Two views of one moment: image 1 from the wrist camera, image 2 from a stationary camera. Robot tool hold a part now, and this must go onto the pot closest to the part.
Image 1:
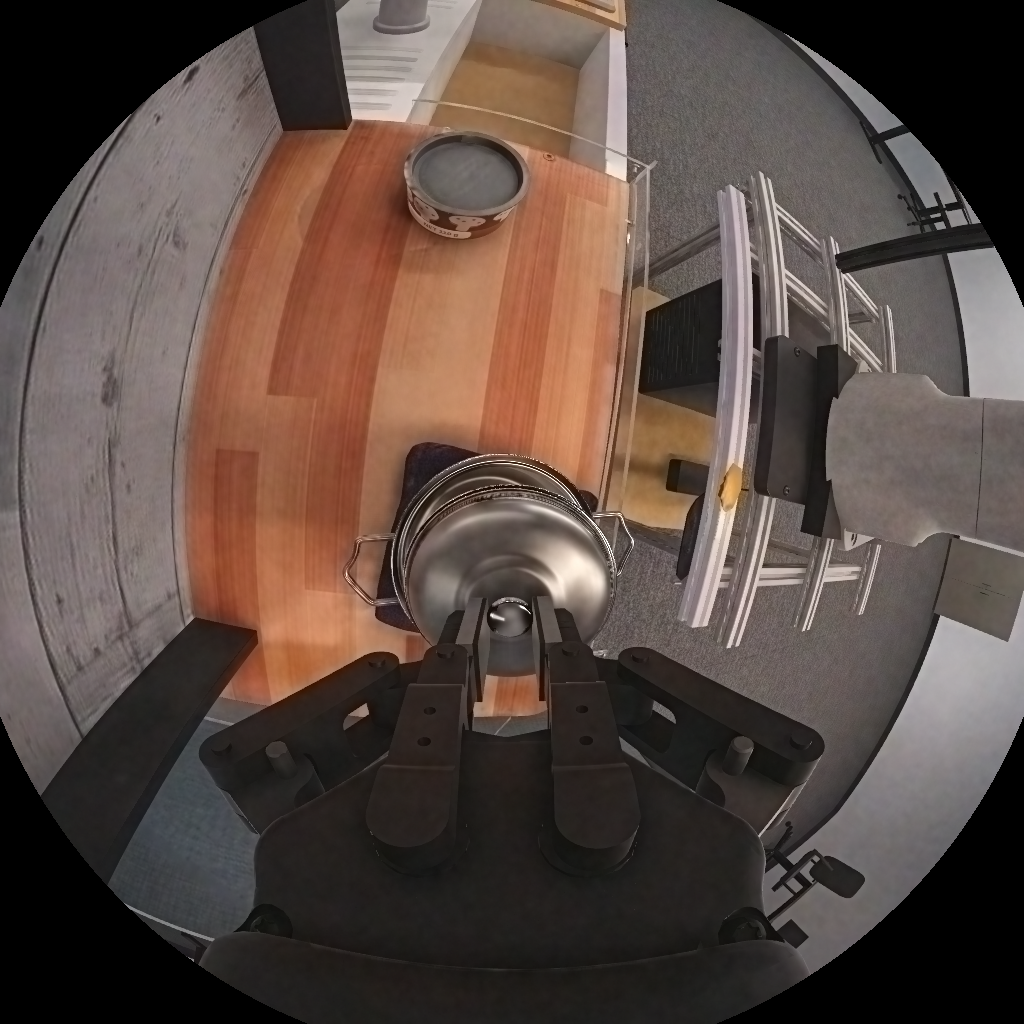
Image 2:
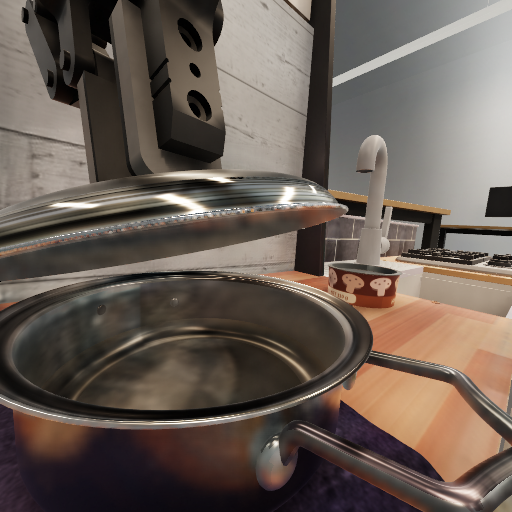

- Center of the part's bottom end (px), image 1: [509, 591]
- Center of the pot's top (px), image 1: [500, 562]
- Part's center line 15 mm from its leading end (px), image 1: [509, 609]
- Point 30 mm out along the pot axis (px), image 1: [518, 585]
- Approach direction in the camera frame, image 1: [-0.27, -0.17, 0.95]
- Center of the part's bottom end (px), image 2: [183, 248]
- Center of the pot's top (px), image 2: [202, 305]
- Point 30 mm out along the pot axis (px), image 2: [205, 210]
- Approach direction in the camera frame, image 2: [-0.06, 0.99, 0.12]
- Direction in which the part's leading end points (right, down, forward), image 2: [0.19, 0.98, 0.02]
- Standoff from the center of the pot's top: 18.4 mm
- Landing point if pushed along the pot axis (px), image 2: [182, 310]
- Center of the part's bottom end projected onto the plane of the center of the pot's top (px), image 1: [499, 577]
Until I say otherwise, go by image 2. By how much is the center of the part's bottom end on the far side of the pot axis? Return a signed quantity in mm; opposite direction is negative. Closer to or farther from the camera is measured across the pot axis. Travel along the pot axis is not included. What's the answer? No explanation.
-3.7
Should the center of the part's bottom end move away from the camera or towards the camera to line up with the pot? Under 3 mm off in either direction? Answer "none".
Away
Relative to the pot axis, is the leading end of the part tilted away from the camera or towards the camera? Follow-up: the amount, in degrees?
10° towards
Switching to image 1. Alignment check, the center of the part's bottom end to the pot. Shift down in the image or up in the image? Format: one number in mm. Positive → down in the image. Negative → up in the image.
-7.1
